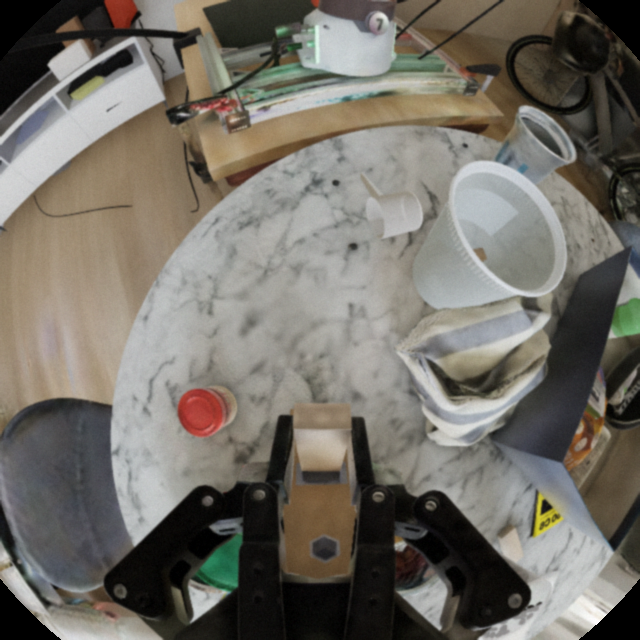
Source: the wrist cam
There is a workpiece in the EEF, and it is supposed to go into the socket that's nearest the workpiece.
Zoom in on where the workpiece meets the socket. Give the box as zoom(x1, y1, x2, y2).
zoom(230, 320, 430, 520)
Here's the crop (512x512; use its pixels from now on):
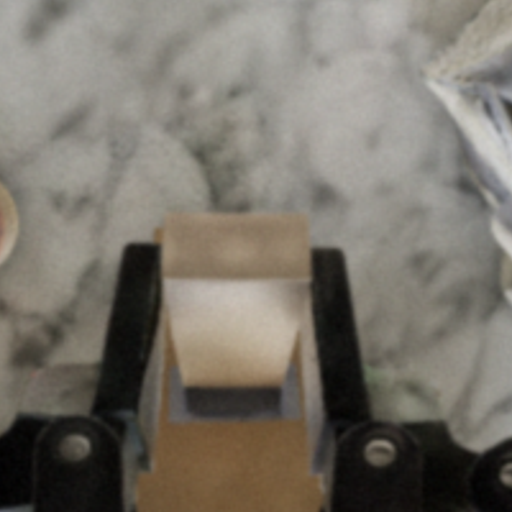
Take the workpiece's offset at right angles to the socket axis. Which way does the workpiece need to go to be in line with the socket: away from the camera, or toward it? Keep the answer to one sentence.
It needs to go toward the camera.
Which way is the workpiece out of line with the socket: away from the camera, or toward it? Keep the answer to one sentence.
It is out of line away from the camera.
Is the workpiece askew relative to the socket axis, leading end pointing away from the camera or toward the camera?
Away
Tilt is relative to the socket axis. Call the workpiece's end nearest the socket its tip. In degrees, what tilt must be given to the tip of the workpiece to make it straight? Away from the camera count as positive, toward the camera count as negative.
-21°
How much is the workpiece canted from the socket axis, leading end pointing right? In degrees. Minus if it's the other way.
-1
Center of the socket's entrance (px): [234, 392]
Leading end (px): [232, 363]
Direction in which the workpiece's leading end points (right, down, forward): [0.00, 0.70, 0.71]
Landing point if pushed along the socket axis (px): [233, 385]
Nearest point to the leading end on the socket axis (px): [233, 371]
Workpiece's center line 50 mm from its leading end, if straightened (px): [230, 227]
